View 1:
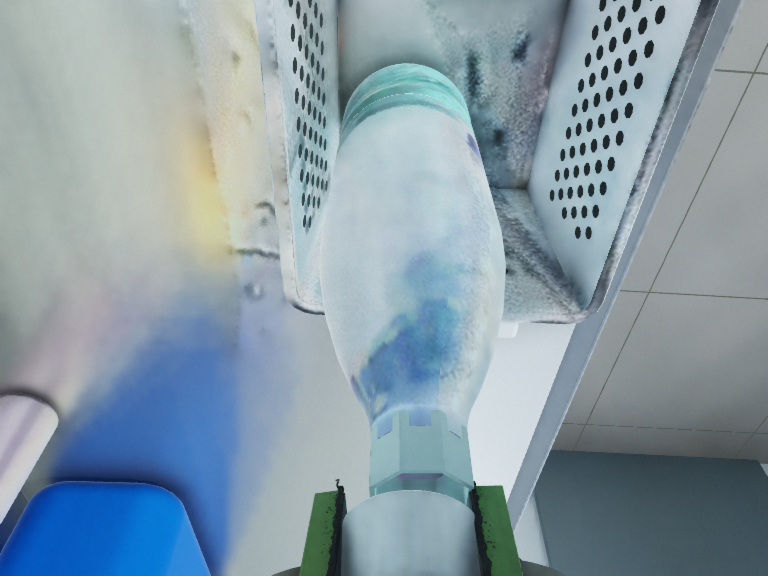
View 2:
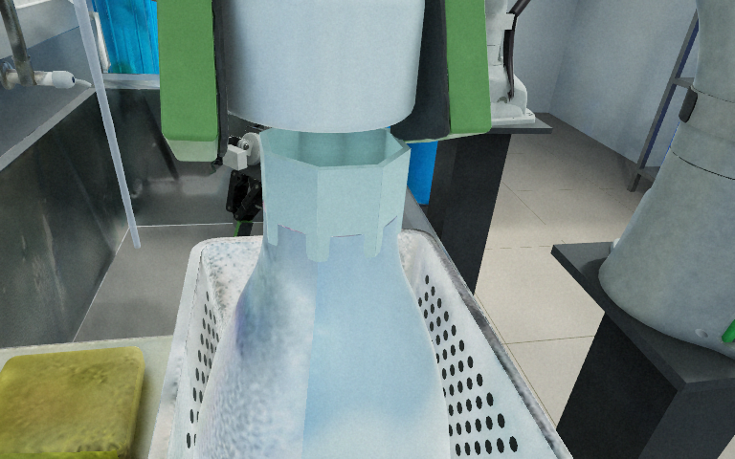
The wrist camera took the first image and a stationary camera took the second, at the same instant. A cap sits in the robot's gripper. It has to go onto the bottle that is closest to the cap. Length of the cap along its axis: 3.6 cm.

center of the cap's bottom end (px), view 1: [409, 523]
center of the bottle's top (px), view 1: [421, 499]
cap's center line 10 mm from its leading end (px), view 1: [411, 563]
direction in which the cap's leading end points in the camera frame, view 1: [0.01, -0.63, 0.77]
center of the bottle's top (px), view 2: [334, 140]
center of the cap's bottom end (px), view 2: [318, 104]
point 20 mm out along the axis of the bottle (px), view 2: [337, 27]
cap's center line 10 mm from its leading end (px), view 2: [319, 46]
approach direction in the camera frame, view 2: [-0.07, 0.86, 0.50]
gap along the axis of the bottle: 6.8 mm
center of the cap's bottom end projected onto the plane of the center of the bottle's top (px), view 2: [317, 140]
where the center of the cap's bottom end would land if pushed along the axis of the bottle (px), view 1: [409, 498]

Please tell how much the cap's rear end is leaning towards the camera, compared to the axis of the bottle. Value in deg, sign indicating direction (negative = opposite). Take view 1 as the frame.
0

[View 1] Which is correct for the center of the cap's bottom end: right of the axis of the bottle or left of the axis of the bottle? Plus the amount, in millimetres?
3.2 mm left

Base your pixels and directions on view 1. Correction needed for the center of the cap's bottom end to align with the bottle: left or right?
right

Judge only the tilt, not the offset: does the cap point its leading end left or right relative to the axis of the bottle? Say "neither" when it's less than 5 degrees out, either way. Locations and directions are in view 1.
neither
